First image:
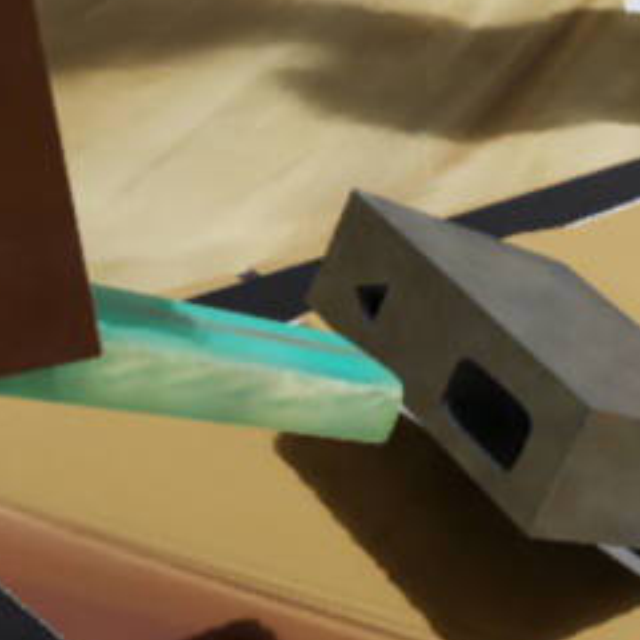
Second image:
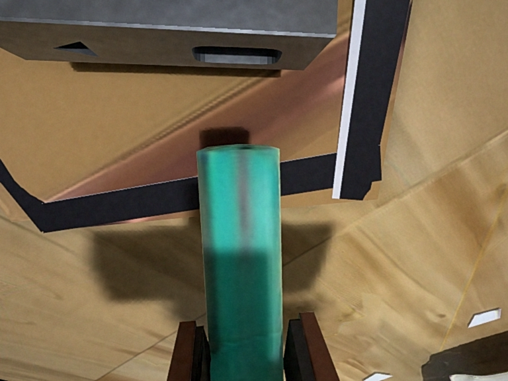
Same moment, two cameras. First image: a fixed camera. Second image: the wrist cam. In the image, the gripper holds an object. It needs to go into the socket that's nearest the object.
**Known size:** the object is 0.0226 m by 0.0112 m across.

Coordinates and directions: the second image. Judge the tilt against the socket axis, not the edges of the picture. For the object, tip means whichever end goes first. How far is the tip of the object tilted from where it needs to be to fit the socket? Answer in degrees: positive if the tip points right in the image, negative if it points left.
-2°

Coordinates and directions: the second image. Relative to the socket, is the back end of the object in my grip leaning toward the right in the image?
Yes

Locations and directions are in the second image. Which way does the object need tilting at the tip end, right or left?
Right
